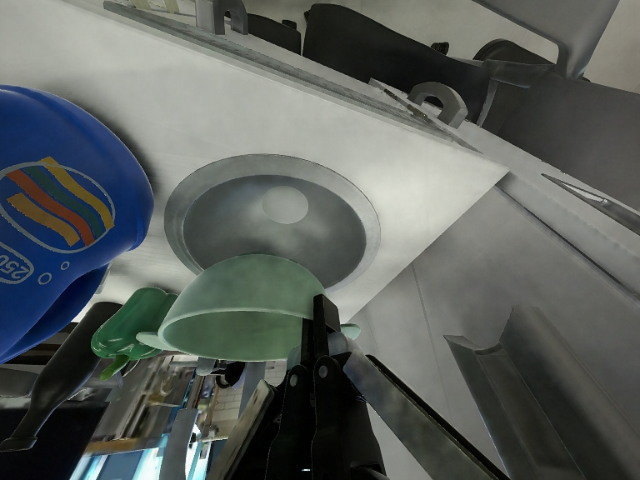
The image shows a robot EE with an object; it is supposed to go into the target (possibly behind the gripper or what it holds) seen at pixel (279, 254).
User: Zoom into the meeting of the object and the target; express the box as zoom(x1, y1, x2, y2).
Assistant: zoom(90, 100, 410, 420)
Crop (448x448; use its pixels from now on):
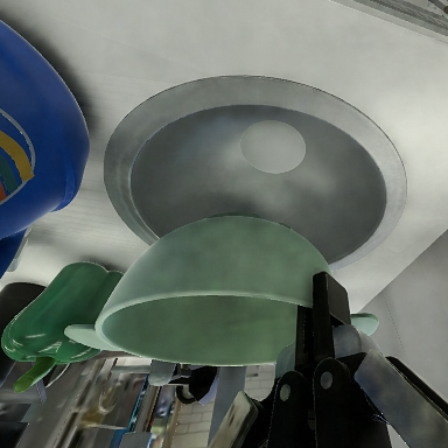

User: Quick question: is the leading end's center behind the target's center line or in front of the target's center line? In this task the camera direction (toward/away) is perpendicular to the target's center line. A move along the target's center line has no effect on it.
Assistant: Behind

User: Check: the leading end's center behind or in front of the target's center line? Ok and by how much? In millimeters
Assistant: Behind, 30.5 mm

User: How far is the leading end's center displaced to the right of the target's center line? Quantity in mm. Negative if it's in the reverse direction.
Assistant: -9.1

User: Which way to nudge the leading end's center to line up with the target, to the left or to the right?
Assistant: Right
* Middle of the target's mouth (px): [265, 215]
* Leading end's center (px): [246, 246]
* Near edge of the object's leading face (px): [250, 211]
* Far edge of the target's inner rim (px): [256, 272]
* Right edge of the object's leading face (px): [300, 251]
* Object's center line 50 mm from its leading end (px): [233, 326]
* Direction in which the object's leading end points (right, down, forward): [-0.05, -0.74, 0.67]
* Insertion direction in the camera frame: [-0.06, -0.73, 0.68]
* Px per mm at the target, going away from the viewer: 1.1
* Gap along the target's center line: 2.6 mm
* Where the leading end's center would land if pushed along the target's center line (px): [247, 242]
